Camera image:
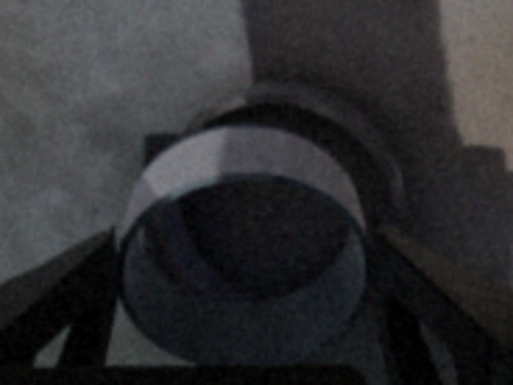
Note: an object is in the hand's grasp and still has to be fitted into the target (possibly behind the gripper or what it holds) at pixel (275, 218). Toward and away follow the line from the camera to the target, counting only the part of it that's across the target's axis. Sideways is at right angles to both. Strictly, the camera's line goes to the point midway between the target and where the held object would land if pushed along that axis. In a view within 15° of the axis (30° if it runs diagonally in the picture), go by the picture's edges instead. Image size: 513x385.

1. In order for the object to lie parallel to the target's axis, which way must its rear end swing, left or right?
Left
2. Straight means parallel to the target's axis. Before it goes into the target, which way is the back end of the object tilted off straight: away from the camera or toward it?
The back end is tilted 11° away from the camera.
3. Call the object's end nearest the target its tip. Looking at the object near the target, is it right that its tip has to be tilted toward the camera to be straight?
No
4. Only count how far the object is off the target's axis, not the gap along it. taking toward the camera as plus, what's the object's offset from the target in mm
+4 mm
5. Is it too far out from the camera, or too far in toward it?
Too far in toward the camera, 4 mm.
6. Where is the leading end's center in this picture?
(244, 221)
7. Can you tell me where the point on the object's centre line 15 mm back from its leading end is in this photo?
(244, 264)
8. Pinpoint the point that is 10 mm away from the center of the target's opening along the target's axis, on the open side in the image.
(270, 234)
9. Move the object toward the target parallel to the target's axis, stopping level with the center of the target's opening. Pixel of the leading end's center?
(255, 196)
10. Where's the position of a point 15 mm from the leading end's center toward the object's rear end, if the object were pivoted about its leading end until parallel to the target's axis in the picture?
(232, 248)
